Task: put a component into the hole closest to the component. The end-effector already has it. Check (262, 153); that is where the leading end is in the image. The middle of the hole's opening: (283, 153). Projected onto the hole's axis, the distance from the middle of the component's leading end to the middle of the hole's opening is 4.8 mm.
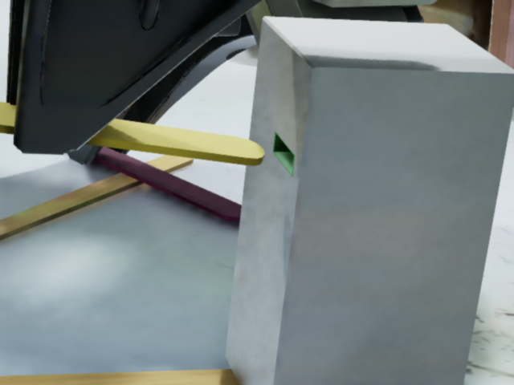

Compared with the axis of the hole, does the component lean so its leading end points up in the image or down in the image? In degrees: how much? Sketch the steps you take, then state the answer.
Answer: Leading end at (262, 153)
50 mm back along its center line: (40, 122)
If it were straight, that would be at (36, 150)
The difference has a component of 27.7 px up in the image
At about 4.73 px/mm, that's 27.7 / 4.73 = 5.9 mm
Its tail end leans asin(5.9 / 50) = 7° that way, so its leading end points down in the image
=> down, 7°
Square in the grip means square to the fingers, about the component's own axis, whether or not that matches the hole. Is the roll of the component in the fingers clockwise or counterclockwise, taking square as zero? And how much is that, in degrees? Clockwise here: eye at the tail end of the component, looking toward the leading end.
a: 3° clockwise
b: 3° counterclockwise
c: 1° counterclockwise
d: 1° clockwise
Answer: a
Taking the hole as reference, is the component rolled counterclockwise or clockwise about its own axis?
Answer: clockwise
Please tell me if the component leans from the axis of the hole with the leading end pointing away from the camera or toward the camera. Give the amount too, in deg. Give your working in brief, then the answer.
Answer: If it were straight, the component would be seen about 74° from end-on
It's seen about 70° from end-on
Its tail end leans 74 - 70 = 4° toward the camera, so its leading end points away from the camera
=> away, 4°
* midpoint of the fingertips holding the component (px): (76, 137)
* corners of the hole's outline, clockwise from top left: (275, 132), (294, 155), (291, 175), (273, 151)
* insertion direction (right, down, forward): [0.96, 0.01, 0.27]
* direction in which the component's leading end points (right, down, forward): [0.93, 0.12, 0.34]
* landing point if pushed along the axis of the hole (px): (283, 153)
